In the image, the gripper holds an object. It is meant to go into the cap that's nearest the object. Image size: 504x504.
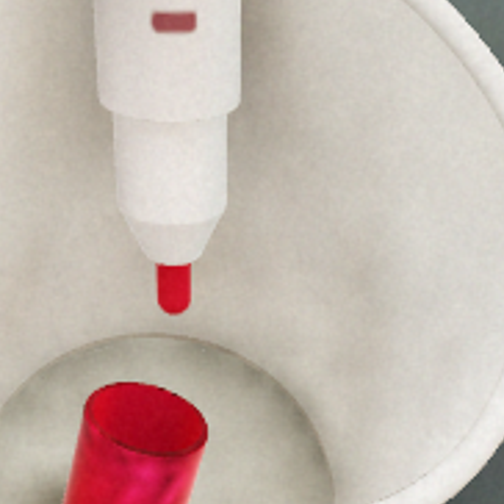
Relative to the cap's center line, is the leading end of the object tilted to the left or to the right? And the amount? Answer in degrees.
Right, 14 degrees
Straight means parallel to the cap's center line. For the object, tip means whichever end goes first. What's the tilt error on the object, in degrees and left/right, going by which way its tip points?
14° right
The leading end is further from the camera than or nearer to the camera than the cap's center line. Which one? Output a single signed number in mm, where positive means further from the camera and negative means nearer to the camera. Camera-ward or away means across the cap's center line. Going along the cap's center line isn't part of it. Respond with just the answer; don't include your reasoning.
0.1
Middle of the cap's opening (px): (147, 417)
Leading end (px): (174, 311)
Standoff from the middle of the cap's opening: 15.1 mm
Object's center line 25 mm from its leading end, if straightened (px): (227, 103)
